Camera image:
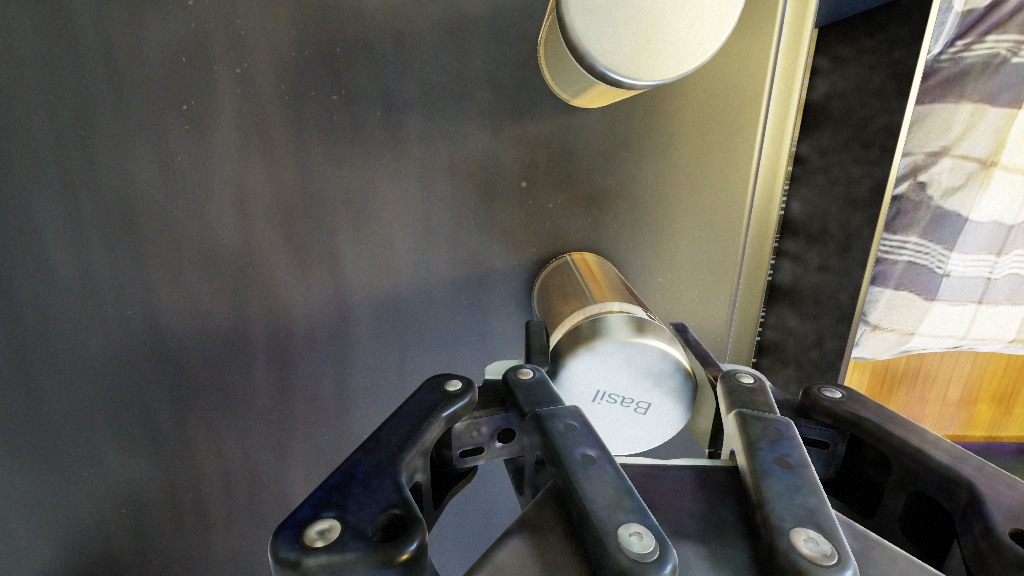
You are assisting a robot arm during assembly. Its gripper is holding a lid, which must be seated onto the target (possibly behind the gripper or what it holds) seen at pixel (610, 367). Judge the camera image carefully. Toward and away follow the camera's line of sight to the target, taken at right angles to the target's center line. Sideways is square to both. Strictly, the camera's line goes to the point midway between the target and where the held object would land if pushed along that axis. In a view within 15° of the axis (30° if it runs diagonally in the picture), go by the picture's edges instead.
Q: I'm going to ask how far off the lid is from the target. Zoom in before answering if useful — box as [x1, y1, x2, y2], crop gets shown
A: [490, 250, 710, 470]
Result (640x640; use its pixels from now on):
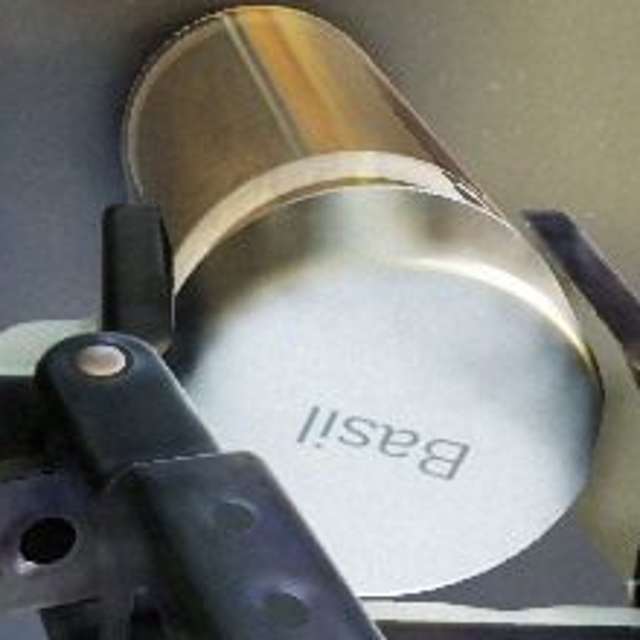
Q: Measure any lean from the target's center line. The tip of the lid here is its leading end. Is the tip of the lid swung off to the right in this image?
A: Yes.
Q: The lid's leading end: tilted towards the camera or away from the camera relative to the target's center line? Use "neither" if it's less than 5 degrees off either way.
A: Towards
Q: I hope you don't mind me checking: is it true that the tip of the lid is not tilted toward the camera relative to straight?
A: No
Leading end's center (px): (360, 357)
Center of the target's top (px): (349, 342)
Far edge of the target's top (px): (419, 492)
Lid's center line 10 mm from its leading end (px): (376, 417)
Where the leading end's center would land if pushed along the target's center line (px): (352, 339)
